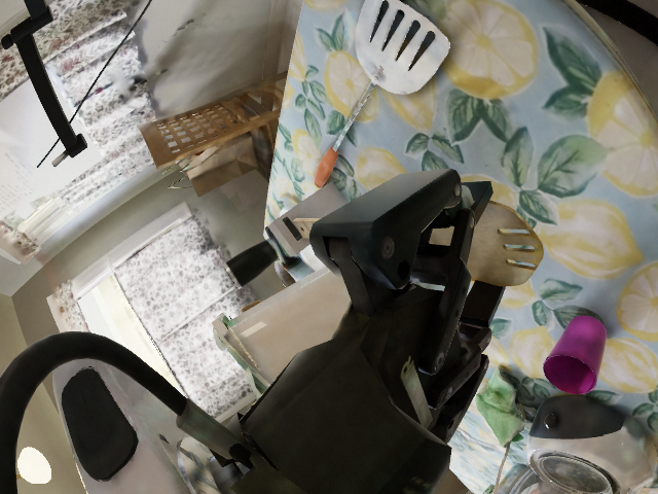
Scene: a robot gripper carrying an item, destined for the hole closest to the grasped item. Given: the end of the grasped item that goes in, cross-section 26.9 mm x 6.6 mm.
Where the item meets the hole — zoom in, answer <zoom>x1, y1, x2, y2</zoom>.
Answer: <zoom>250, 180, 360, 290</zoom>
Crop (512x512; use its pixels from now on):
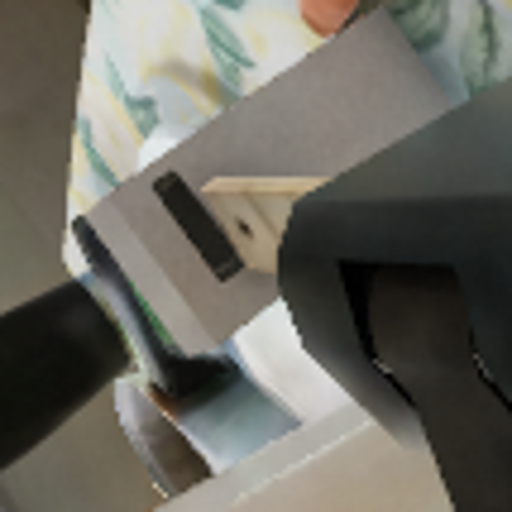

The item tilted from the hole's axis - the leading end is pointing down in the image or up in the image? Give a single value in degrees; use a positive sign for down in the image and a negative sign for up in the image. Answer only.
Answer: -11

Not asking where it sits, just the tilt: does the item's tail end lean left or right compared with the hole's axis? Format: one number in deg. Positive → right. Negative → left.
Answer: 11

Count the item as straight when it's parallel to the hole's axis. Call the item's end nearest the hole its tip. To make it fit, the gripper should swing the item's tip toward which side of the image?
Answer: Right

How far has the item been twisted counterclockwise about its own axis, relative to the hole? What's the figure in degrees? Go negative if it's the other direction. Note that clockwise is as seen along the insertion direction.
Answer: 1

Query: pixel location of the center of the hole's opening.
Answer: x=198, y=225

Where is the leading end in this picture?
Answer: x=232, y=223

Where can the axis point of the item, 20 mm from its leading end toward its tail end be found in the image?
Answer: x=267, y=225

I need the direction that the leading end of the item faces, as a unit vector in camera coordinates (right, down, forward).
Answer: [-0.53, -0.09, 0.84]

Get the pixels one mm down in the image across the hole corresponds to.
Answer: 3.7

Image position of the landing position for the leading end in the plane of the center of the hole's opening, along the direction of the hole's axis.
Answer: x=226, y=227

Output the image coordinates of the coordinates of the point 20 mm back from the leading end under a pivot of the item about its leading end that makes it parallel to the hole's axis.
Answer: x=254, y=209
